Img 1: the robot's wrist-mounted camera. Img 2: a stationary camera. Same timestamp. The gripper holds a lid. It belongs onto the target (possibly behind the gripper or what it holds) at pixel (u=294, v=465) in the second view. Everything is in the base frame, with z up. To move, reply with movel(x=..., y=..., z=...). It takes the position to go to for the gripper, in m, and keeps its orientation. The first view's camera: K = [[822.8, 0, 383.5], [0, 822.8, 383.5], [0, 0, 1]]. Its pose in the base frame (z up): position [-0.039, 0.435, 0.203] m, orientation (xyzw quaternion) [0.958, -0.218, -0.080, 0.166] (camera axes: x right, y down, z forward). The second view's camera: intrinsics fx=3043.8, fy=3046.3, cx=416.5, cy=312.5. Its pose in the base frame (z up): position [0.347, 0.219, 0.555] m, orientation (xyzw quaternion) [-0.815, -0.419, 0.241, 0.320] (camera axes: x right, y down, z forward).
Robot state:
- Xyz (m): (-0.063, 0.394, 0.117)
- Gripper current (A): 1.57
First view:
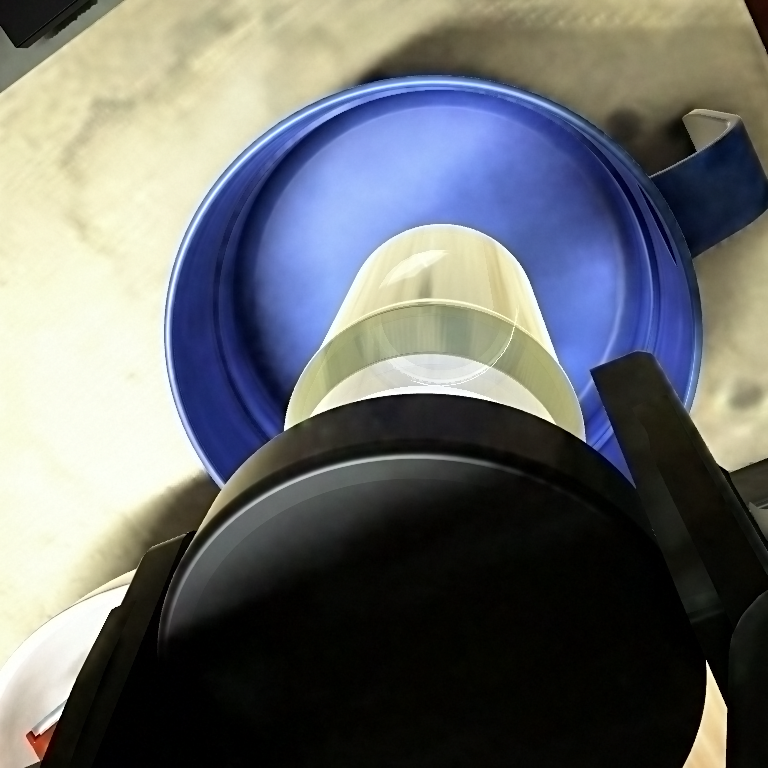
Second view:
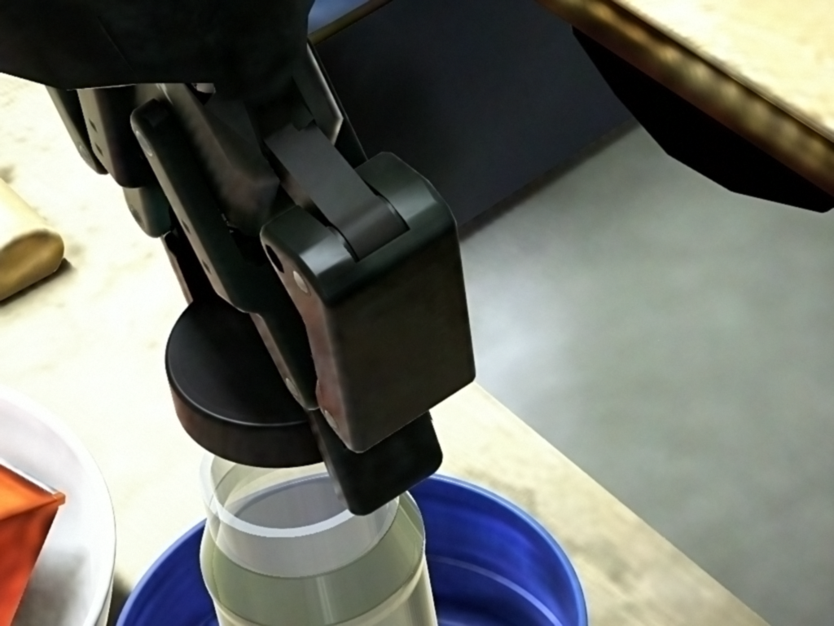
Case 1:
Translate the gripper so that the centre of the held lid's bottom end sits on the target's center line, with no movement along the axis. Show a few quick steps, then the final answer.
Now at (-0.063, 0.394, 0.117)
Move by (-0.003, -0.003, 0.000)
x: -0.063 - 0.003 = -0.066
y: 0.394 - 0.003 = 0.391
z: 0.117 + 0.000 = 0.117
Final answer: movel(x=-0.066, y=0.391, z=0.117)
